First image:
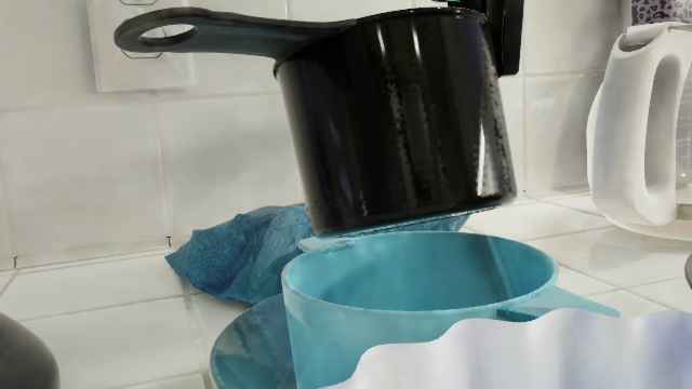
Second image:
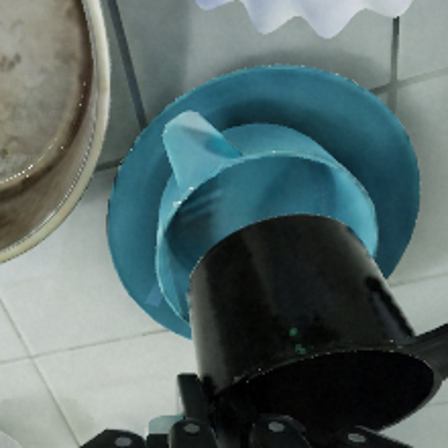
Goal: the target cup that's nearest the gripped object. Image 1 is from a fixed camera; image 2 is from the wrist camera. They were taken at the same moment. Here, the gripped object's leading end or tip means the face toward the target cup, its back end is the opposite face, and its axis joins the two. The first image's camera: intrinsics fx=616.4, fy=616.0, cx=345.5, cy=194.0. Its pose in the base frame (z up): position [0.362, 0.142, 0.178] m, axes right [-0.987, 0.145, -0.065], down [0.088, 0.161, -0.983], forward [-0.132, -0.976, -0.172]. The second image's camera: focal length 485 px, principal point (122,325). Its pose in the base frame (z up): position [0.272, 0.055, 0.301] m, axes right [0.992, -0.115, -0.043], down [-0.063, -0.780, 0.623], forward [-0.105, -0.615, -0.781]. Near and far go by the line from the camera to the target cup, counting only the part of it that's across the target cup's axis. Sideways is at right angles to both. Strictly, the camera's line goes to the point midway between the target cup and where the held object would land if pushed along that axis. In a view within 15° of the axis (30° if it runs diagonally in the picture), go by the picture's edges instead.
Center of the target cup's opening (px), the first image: (416,264)
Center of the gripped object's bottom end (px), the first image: (415,223)
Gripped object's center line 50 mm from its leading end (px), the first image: (387,82)
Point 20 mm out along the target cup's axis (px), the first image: (413,207)
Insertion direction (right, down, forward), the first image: [0.06, 0.98, 0.17]
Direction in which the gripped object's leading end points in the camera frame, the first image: [0.18, 0.98, -0.08]
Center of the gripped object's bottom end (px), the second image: (271,276)
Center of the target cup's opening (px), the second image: (264,260)
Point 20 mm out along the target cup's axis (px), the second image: (273,286)
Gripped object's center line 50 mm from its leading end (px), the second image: (307,383)
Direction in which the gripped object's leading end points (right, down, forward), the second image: [-0.07, -0.80, 0.59]
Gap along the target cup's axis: 14.8 mm
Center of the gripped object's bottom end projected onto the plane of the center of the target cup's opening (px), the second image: (264,257)
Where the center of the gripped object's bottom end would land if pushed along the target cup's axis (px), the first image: (417,265)
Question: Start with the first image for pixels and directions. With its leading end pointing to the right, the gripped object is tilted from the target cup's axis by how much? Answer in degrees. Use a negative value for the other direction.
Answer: 8.2
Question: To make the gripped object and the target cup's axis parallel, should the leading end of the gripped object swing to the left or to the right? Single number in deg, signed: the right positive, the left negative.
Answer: -8.2
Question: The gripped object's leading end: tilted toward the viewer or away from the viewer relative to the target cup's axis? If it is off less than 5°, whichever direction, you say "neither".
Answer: Toward
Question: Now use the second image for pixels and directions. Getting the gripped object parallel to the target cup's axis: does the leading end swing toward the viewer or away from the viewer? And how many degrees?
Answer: Away, 16.2°
